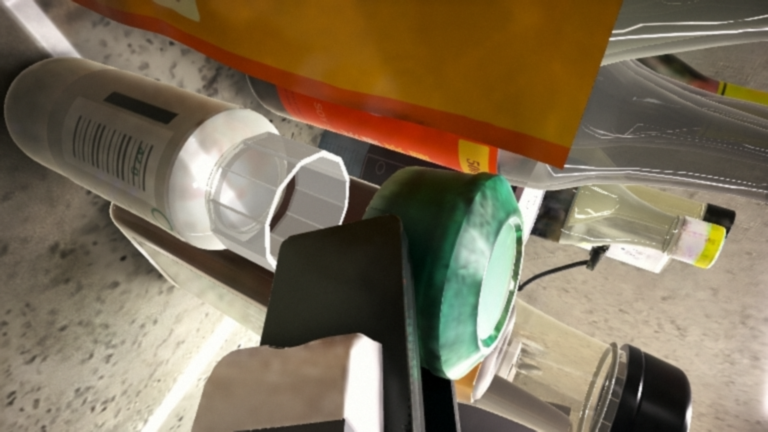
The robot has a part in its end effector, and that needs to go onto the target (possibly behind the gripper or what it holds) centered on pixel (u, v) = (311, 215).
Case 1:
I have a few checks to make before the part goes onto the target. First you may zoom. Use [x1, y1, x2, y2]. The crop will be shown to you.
[120, 0, 530, 410]
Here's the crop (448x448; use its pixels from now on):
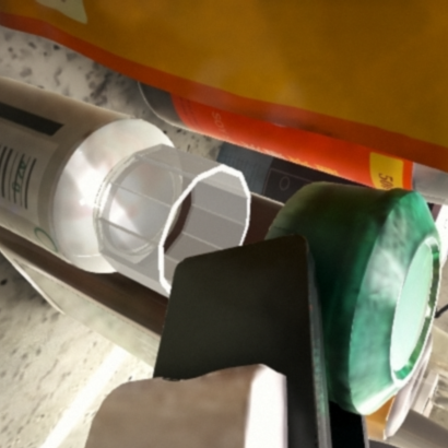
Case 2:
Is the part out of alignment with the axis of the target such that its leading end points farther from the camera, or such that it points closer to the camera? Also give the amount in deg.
Farther, 7 degrees
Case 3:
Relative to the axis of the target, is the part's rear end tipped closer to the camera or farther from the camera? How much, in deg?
Closer, 7 degrees
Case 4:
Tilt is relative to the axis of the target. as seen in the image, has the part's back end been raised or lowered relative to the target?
it's been raised.
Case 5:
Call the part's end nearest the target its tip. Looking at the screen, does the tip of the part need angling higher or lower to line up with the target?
Higher
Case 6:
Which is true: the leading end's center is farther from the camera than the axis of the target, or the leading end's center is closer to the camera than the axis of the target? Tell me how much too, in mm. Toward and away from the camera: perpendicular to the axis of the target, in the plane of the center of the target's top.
Closer, 6.4 mm
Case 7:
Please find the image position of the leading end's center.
(304, 280)
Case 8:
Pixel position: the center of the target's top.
(209, 235)
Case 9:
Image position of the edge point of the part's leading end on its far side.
(340, 293)
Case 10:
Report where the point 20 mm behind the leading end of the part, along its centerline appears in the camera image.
(402, 303)
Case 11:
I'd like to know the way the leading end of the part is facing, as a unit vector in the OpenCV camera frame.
[-0.85, -0.17, 0.49]
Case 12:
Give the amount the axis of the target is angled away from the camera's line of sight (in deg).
57 degrees
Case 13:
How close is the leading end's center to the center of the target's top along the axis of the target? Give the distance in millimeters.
28.5 mm
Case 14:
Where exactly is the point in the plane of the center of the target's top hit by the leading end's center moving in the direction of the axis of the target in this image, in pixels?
(193, 232)
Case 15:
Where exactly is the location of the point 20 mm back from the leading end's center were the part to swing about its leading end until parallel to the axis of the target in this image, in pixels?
(400, 320)
